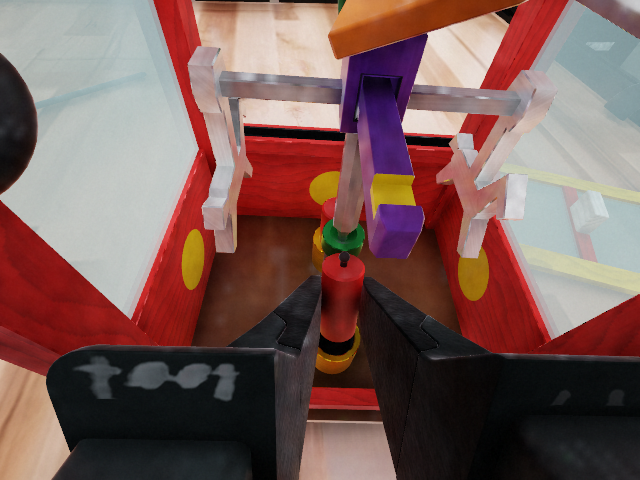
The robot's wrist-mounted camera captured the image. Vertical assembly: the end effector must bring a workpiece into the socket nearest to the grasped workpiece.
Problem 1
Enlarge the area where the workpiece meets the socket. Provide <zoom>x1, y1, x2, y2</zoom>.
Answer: <zoom>240, 180, 410, 350</zoom>
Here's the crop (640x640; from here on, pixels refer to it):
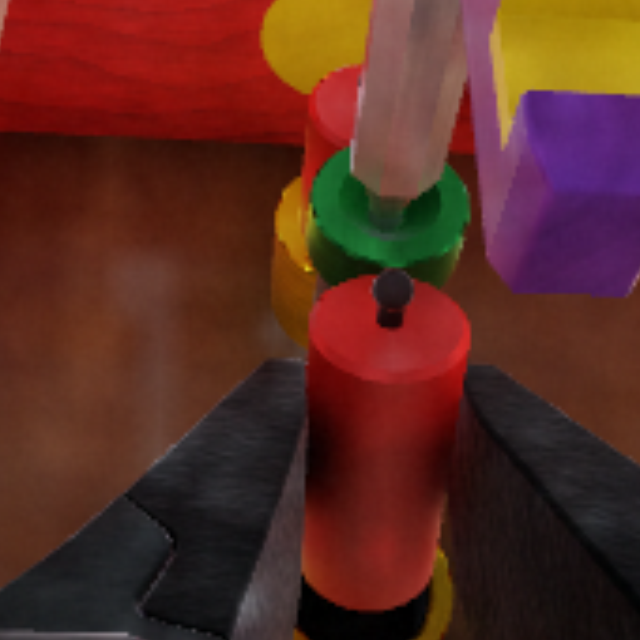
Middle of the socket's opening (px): (358, 586)
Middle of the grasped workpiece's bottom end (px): (365, 556)
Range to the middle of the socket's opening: 12.8 cm
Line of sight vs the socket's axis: 20.6°
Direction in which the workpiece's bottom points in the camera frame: [-0.03, 0.80, 0.59]
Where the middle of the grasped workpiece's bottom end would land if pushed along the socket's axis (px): (361, 572)
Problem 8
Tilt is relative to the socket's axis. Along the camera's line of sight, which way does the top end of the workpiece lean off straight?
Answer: Away from the camera
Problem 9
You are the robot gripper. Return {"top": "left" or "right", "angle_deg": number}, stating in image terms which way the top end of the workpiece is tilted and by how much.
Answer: {"top": "left", "angle_deg": 5.7}
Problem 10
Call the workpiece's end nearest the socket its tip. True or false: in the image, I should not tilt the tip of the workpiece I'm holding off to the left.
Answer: False
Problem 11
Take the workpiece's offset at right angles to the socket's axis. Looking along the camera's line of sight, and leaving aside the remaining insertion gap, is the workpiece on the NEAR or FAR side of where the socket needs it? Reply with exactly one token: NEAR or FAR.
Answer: FAR
